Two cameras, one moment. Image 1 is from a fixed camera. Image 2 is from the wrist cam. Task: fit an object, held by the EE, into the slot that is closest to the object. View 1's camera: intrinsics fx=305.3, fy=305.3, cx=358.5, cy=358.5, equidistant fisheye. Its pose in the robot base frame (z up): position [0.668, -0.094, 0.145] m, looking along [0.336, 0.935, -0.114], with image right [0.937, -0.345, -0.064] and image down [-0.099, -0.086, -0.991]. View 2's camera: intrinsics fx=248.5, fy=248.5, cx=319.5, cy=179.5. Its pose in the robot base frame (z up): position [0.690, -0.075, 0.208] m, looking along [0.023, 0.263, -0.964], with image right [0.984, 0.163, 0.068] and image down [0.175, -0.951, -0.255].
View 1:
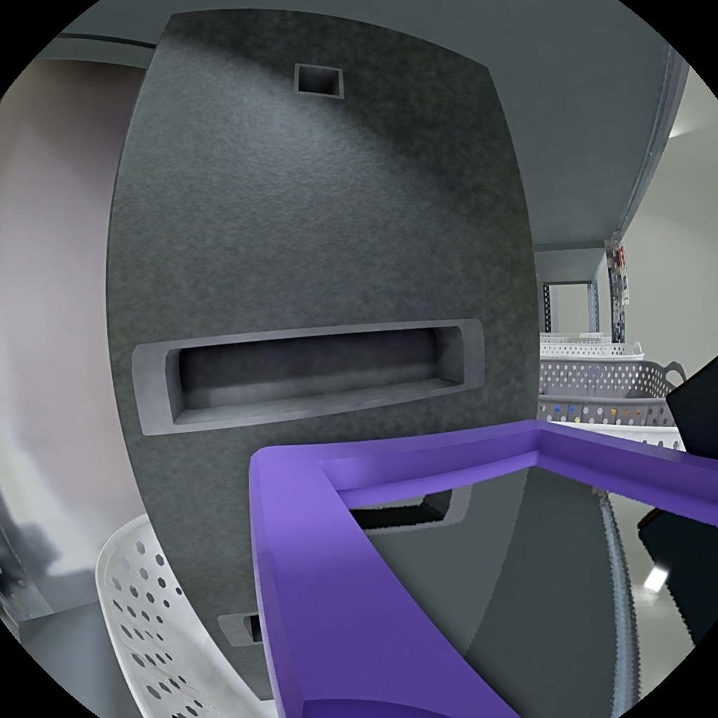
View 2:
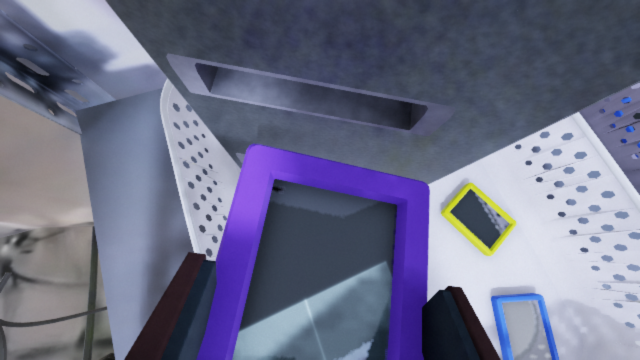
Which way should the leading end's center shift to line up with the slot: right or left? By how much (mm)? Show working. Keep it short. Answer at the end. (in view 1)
Leading end at (425, 464), slot at (332, 370)
Gap along the axis ≈ 14.6 mm
Pushed straight in, it lands at (395, 442)
Its miss has a component of 63.5 px right
Scale that way ≈ 3.99 px/mm
Offset = 63.5 / 3.99 = 15.9 mm
Answer: Left, 15.9 mm
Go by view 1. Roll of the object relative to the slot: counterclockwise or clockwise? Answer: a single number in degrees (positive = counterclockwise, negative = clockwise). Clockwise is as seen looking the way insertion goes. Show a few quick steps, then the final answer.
Across its leading end, its midline runs from (423, 493) to (428, 432)
Matched to the slot, that would run from (426, 492) to (425, 433)
So it's rolled about 7° clockwise
Answer: -7
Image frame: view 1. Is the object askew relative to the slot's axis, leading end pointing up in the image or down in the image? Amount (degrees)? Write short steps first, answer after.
Leading end at (425, 464)
30 mm back along its center line: (535, 527)
If it were straight, that would be at (533, 536)
The difference has a component of 8.8 px up in the image
At about 5.77 px/mm, that's 8.8 / 5.77 = 1.5 mm
Its back end leans asin(1.5 / 30) = 3° that way, so its leading end points down in the image
Answer: Down, 3 degrees
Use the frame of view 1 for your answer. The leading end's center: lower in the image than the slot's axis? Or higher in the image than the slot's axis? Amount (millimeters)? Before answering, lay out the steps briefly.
Leading end at (425, 464), slot at (332, 370)
Gap along the axis ≈ 14.6 mm
Pushed straight in, it lands at (395, 442)
Its miss has a component of 77.9 px down in the image
Scale that way ≈ 4.11 px/mm
Offset = 77.9 / 4.11 = 19.0 mm
Answer: Lower, 19.0 mm
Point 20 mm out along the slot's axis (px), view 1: (365, 386)
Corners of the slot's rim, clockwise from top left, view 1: (162, 350), (462, 325), (464, 384), (173, 425)
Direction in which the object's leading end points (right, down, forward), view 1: [-0.34, -0.03, 0.94]
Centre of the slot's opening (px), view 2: (311, 99)
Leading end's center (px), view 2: (340, 167)
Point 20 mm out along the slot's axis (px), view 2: (300, 155)
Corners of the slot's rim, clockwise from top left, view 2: (190, 61), (432, 106), (409, 130), (210, 93)
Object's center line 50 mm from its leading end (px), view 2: (319, 306)
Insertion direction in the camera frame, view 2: [0.16, -0.95, 0.26]
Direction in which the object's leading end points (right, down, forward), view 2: [0.16, -0.94, 0.31]
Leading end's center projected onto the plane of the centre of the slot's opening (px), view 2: (345, 133)
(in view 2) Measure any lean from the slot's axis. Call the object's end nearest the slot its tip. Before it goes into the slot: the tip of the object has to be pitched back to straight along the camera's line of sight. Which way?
Toward the lens
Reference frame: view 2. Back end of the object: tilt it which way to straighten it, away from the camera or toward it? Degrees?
Away from the camera, 3°
